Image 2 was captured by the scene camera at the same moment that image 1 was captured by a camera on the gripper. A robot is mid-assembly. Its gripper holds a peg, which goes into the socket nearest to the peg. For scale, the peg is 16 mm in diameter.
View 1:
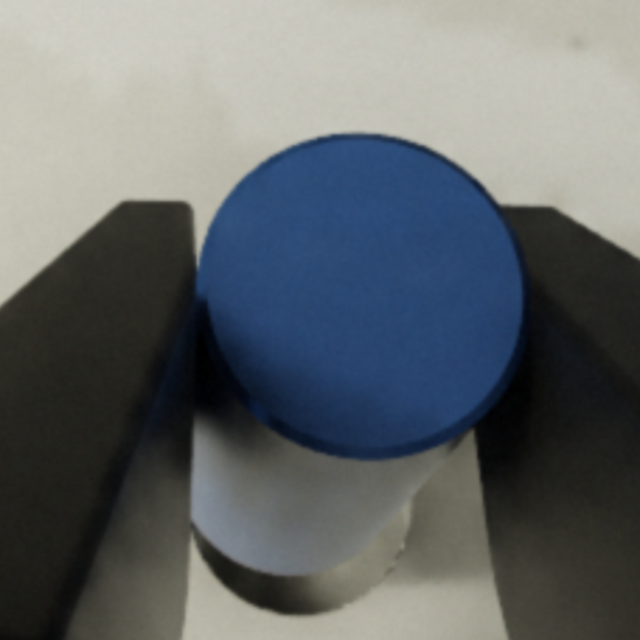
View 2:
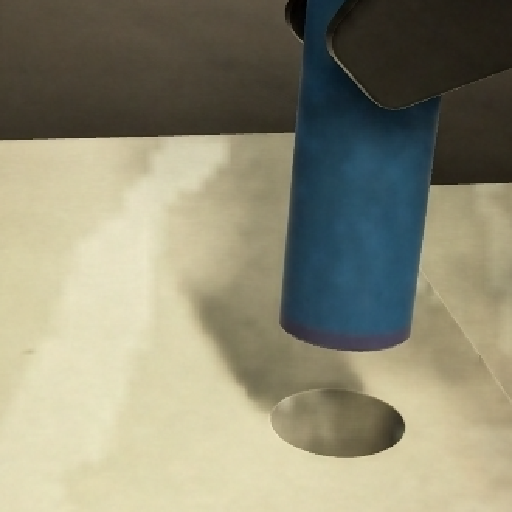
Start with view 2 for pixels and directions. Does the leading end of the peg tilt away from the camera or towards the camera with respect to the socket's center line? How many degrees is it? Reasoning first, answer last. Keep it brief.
Leading end at [344, 329]
20 mm back along its center line: [361, 167]
If it were straight, that would be at [355, 173]
The difference has a component of 6.8 px away from the camera
At about 2.85 px/mm, that's 6.8 / 2.85 = 2.4 mm
Its rear end leans asin(2.4 / 20) = 7° that way, so its leading end points towards the camera
Final answer: Towards, 7°
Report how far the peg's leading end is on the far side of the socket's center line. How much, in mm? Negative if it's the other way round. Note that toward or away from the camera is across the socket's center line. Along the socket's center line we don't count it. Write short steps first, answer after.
View 2: leading end at [344, 329], socket at [337, 420]
View 1: leading end at [288, 459], socket at [299, 501]
Let g be the gap along the axis, d the offset away from view 2's camera, and s the offset to the right in view 2
s ≈ 0.0 mm
In view 2 it looks 11.1 mm out along the axis: 0.86 g + 0.5 d = 11.1
In view 1 it looks -0.4 mm across the axis (right is positive): 0.92 d - 0.39 s = -0.4
Solving: g = 13.2 mm, d = -0.4 mm
Final answer: -0.4
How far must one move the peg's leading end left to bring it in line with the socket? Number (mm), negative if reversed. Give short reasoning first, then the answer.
Leading end at [344, 329], socket at [337, 420]
Gap along the axis ≈ 13.1 mm
Pushed straight in, it lands at [337, 422]
Its miss has a component of 0.1 px left
Scale that way ≈ 7.95 px/mm
Offset = 0.1 / 7.95 = 0.0 mm
Final answer: 0.0
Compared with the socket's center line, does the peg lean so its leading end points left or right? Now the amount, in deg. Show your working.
Leading end at [344, 329]
20 mm back along its center line: [361, 167]
If it were straight, that would be at [355, 173]
The difference has a component of 5.7 px right
At about 8.72 px/mm, that's 5.7 / 8.72 = 0.7 mm
Its rear end leans asin(0.7 / 20) = 2° that way, so its leading end points left
Final answer: Left, 2°
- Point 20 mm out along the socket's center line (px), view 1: [291, 438]
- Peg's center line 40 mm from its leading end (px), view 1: [345, 331]
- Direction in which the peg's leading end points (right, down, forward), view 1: [-0.03, 0.37, 0.93]
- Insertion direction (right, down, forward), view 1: [0.08, 0.43, 0.90]
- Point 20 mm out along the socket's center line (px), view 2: [348, 276]
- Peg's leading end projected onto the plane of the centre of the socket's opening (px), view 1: [294, 499]
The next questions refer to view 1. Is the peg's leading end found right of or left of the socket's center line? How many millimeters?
Left, 0.4 mm
